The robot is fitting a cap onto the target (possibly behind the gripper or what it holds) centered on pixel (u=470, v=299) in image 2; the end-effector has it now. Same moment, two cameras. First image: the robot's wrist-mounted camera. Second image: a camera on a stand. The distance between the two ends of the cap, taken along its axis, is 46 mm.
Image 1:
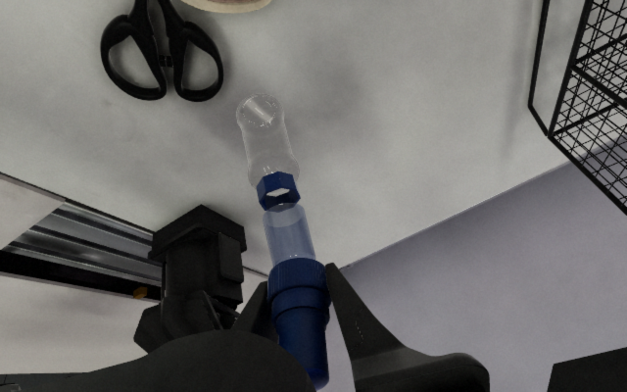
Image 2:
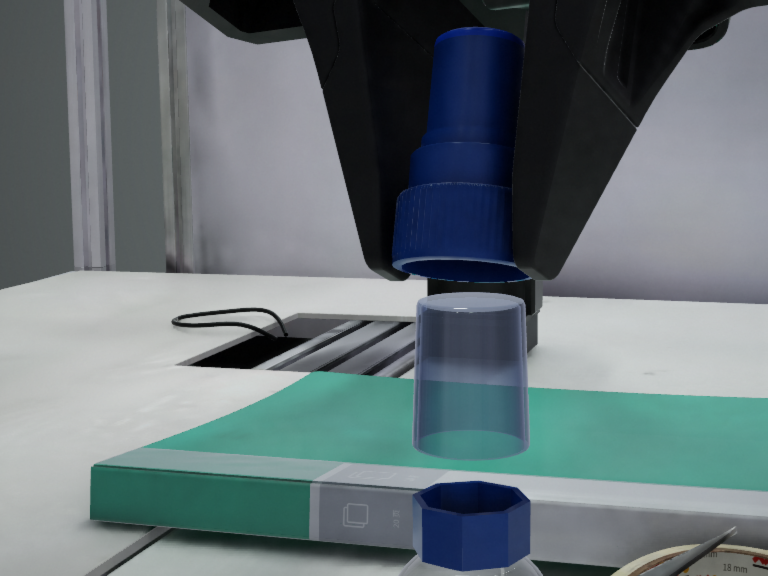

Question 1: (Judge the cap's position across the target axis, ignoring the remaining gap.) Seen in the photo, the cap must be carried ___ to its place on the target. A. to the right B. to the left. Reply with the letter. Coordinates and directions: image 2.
A

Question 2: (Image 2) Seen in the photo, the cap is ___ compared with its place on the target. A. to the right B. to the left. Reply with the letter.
B

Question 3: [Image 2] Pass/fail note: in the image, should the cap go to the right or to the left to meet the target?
To the right

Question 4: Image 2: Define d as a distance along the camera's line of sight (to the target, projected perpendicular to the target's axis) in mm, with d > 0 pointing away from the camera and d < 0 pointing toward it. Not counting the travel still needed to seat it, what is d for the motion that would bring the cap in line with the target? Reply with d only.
1.4

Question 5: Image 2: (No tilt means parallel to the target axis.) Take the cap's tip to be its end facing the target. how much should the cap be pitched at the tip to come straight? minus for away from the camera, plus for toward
-17°

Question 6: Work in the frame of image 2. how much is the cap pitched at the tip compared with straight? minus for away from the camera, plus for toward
+17°

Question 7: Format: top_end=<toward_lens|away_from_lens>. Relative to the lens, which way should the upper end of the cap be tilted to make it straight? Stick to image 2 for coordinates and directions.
top_end=toward_lens

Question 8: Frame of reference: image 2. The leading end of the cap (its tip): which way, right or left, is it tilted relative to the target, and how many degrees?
Left, 4°

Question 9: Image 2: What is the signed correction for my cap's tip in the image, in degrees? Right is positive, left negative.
4°

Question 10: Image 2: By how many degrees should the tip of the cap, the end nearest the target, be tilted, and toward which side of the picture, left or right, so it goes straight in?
4° to the right
